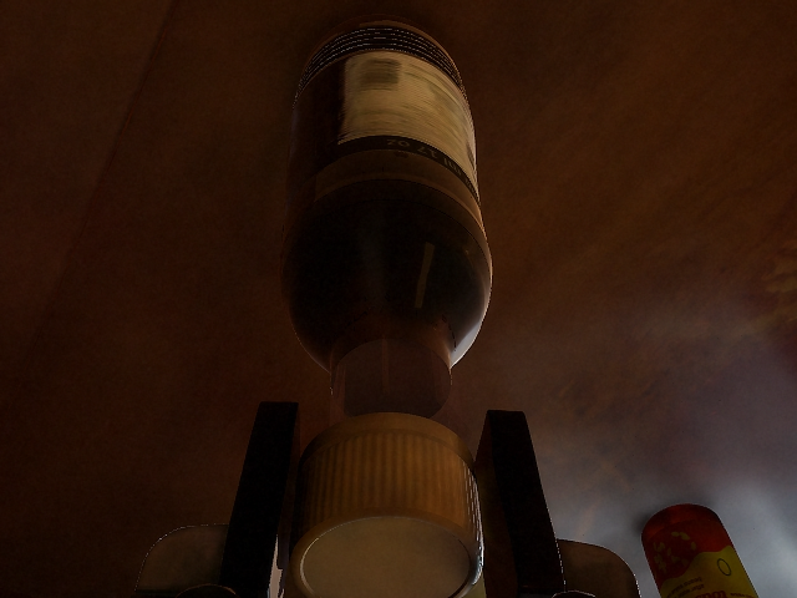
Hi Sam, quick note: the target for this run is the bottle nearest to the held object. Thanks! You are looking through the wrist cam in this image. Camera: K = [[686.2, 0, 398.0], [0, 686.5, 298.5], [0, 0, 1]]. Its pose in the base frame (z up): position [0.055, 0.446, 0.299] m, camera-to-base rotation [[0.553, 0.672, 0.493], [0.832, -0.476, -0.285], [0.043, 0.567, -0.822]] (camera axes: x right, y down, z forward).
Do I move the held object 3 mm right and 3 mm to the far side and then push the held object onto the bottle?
No. That move goes the wrong way. Move the held object 3 mm right and 3 mm to the near side. Then push it straight on.
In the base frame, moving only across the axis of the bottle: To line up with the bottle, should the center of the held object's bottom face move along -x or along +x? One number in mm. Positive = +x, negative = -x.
-1
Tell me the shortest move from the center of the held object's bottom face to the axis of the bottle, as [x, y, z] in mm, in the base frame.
[-1.2, 3.8, 0.0]
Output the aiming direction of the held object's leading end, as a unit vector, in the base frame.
[0.00, 0.03, -1.00]
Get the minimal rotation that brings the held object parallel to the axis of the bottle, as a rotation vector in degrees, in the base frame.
[-2, 0, 0]
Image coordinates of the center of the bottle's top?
(398, 444)
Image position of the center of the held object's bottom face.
(386, 475)
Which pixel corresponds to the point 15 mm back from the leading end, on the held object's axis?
(386, 546)
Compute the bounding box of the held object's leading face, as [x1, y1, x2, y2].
[297, 411, 474, 530]
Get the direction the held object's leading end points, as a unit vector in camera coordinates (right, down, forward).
[-0.02, -0.58, 0.81]
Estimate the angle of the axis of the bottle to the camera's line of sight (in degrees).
47
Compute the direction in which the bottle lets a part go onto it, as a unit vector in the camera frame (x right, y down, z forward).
[-0.04, -0.57, 0.82]
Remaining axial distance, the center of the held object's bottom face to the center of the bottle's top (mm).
5 mm
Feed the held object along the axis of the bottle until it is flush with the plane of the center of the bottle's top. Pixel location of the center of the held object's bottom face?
(385, 456)
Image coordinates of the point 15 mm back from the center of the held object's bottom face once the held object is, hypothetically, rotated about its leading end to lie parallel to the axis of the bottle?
(388, 545)
